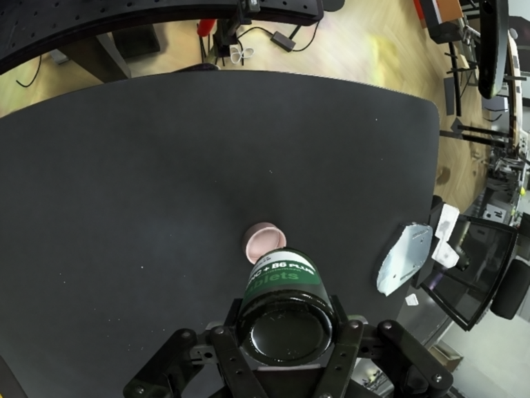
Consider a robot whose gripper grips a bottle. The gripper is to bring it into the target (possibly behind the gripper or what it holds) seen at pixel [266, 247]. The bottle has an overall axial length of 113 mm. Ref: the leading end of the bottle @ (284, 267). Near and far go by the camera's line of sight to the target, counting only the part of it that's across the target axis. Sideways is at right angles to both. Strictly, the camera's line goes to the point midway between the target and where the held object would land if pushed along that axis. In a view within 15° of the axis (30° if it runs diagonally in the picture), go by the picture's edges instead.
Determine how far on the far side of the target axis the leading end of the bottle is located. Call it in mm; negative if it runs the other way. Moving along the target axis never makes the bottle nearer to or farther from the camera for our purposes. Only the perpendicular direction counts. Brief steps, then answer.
Leading end at (284, 267), target at (266, 247)
Gap along the axis ≈ 47.3 mm
Pushed straight in, it lands at (266, 247)
Its miss has a component of 0.3 px closer to the camera
Scale that way ≈ 0.65 px/mm
Offset = 0.3 / 0.65 = 0.5 mm
So: -0.5
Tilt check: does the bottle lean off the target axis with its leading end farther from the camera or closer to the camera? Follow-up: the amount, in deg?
25 deg farther
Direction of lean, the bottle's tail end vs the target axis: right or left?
left
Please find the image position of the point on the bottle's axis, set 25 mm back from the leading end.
(284, 277)
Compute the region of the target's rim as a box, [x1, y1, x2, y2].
[248, 229, 284, 264]
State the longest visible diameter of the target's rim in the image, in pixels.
40
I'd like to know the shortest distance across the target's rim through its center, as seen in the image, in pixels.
32
